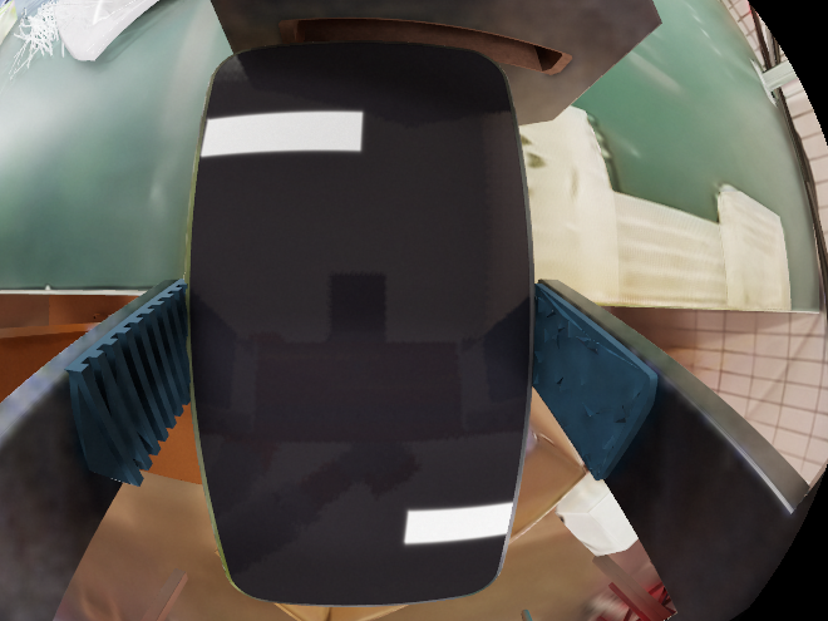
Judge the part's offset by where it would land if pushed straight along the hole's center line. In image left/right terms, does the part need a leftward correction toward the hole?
No
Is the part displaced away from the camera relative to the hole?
No
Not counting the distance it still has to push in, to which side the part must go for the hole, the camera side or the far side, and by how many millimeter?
To the far side, 3 mm.
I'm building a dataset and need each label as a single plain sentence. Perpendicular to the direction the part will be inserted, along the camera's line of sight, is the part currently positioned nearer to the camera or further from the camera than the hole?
It is positioned nearer to the camera.
